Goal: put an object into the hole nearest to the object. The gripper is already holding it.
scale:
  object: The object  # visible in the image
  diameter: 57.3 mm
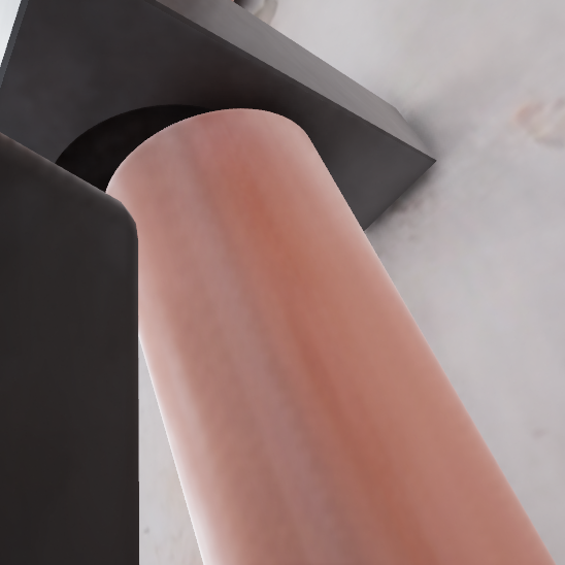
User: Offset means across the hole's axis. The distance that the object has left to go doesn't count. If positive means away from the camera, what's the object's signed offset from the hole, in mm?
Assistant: -4.2 mm

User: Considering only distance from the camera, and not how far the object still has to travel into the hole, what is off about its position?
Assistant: It is too close to the camera

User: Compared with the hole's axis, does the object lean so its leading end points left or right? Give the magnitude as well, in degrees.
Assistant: 1° left

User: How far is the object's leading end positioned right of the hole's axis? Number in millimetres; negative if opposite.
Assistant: 12.5

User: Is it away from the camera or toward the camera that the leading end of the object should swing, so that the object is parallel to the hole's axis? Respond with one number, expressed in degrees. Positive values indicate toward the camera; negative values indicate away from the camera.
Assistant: -5

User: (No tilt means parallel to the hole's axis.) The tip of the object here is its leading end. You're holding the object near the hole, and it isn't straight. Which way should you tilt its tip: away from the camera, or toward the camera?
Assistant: away

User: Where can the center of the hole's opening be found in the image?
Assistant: (170, 199)

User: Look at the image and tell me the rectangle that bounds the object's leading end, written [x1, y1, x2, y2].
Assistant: [103, 106, 314, 256]

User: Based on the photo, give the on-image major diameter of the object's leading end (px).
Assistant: 219

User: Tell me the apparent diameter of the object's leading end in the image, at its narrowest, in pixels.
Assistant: 138

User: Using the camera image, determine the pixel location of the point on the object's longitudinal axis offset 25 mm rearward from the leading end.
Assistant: (250, 270)

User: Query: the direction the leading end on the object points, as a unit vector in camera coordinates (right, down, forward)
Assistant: [-0.40, -0.82, 0.41]

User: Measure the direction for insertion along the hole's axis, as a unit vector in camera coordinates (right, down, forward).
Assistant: [-0.38, -0.79, 0.48]

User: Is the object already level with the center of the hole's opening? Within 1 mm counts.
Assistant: no

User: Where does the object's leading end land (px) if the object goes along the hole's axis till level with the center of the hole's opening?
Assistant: (210, 176)
